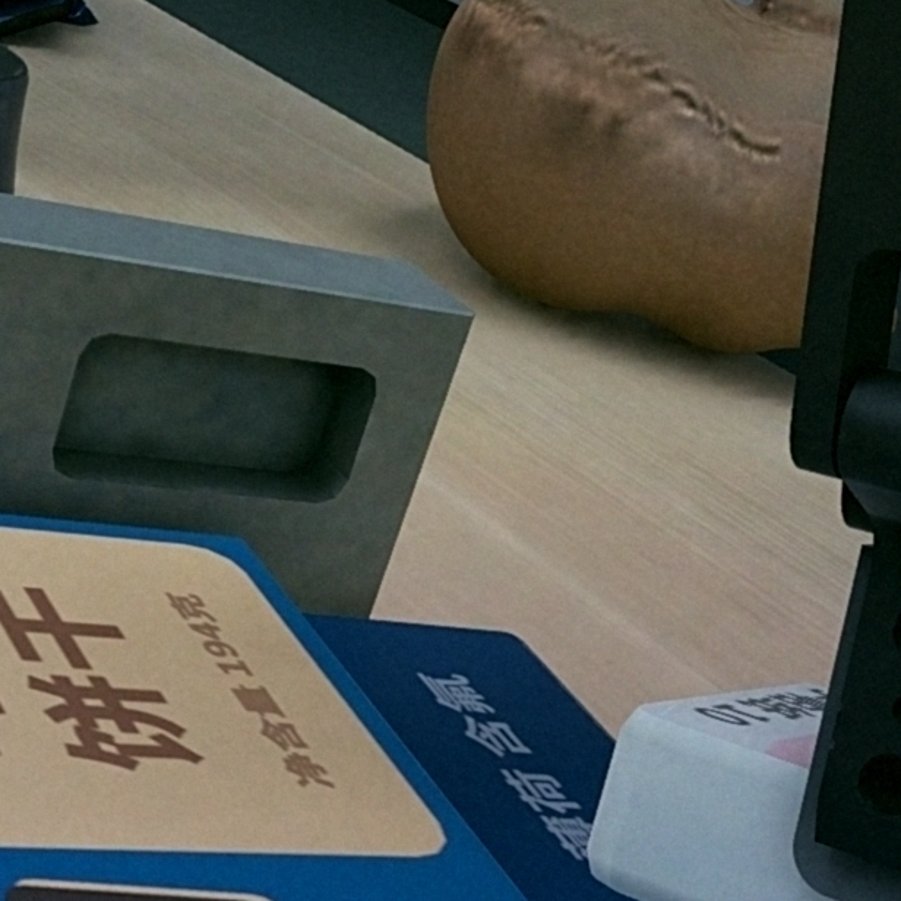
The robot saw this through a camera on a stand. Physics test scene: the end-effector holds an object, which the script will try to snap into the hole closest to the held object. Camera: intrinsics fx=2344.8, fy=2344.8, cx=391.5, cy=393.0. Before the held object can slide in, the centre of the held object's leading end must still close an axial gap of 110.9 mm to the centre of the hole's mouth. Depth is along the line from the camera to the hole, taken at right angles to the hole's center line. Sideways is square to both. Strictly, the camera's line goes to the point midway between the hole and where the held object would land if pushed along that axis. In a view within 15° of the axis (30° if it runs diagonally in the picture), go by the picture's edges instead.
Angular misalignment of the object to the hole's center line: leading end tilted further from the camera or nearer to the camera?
Nearer

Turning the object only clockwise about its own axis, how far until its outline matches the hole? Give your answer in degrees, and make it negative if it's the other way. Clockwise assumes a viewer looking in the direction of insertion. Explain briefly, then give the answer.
Across its leading end, its midline runs from (663, 846) to (709, 689)
Matched to the hole, that would run from (666, 845) to (706, 690)
So it's rolled about 5° clockwise
So: -5

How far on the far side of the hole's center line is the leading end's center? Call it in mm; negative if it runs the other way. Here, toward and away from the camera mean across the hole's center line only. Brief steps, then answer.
Leading end at (686, 768), hole at (219, 422)
Gap along the axis ≈ 110.9 mm
Pushed straight in, it lands at (298, 403)
Its miss has a component of 43.6 px further from the camera
Scale that way ≈ 5.04 px/mm
Offset = 43.6 / 5.04 = 8.7 mm
So: 8.7

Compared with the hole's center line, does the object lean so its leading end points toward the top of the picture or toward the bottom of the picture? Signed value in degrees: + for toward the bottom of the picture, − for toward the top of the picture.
20

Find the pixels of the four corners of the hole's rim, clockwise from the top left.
(86, 329), (385, 371), (339, 505), (43, 476)

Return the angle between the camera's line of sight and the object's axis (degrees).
68

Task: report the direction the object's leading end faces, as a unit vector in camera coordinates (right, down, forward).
[-0.80, -0.28, 0.52]
